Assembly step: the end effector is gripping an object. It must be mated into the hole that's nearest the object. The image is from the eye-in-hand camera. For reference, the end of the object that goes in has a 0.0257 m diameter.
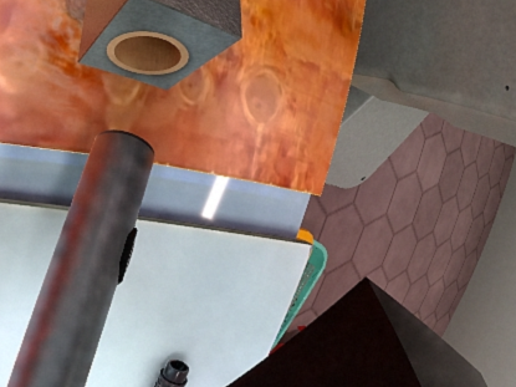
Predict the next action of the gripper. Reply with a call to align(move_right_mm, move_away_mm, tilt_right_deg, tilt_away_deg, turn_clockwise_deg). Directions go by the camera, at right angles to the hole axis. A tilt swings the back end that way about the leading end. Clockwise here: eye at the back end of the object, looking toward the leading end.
align(5.8, -15.8, 10, 13, 0)

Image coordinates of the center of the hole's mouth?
(147, 54)

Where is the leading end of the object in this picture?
(124, 148)

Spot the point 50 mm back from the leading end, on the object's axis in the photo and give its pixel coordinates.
(88, 260)

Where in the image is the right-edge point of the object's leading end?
(155, 156)

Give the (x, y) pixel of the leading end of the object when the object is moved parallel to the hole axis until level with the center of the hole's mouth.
(132, 71)

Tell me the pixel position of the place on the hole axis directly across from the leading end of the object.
(140, 136)
